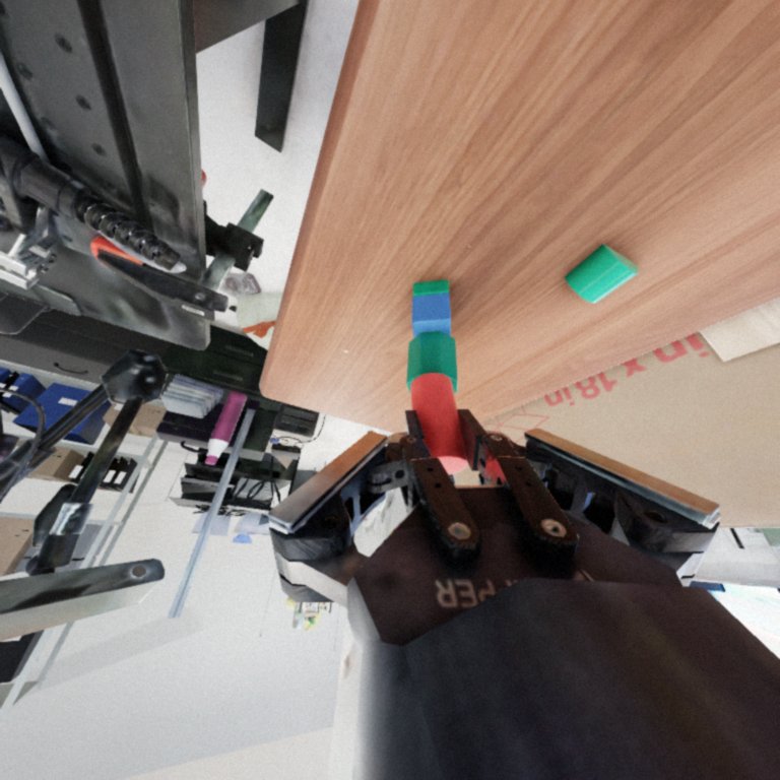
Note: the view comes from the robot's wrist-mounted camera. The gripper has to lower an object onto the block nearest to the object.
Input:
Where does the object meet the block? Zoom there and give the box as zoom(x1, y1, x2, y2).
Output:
zoom(340, 320, 520, 500)
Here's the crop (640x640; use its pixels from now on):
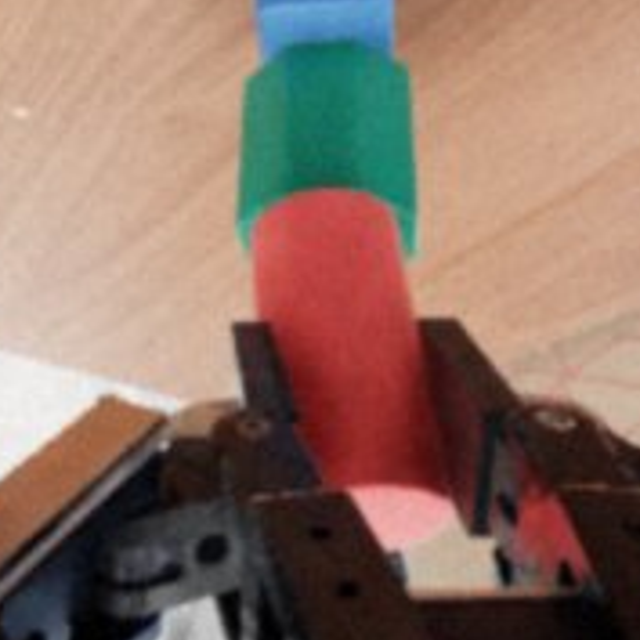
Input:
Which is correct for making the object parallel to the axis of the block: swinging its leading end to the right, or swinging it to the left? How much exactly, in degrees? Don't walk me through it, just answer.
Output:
right, 5.4 deg
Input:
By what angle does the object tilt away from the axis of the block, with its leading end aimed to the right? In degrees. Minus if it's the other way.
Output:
-5.4
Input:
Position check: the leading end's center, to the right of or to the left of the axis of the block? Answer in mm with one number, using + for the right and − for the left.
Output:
-1
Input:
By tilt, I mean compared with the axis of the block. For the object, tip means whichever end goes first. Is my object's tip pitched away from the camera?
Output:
Yes.
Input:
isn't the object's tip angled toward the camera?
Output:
no
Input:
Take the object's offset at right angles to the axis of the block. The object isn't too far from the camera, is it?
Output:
No, it isn't.
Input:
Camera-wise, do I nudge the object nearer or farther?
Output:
farther
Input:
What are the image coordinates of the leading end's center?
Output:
[322, 234]
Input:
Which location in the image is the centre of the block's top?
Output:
[327, 242]
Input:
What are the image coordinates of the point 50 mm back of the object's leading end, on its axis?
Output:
[353, 462]
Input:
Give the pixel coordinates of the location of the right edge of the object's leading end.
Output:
[397, 228]
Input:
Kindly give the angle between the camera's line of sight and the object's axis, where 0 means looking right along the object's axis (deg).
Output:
52.1 deg
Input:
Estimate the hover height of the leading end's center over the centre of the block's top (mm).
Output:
3 mm
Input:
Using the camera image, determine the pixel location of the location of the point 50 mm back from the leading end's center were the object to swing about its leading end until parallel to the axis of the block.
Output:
[326, 475]
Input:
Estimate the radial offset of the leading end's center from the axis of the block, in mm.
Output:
8 mm
